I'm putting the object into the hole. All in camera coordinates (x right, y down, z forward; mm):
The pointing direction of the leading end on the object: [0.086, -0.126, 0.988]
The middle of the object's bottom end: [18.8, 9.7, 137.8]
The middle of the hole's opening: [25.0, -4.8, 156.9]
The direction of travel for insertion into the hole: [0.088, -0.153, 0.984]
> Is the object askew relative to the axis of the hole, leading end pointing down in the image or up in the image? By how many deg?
Down, 2°
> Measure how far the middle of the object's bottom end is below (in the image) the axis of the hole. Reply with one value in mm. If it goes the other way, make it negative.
11
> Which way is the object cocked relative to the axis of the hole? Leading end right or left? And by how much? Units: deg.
0°
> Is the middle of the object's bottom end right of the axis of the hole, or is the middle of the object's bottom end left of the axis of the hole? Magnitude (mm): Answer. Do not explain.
Left, 4 mm
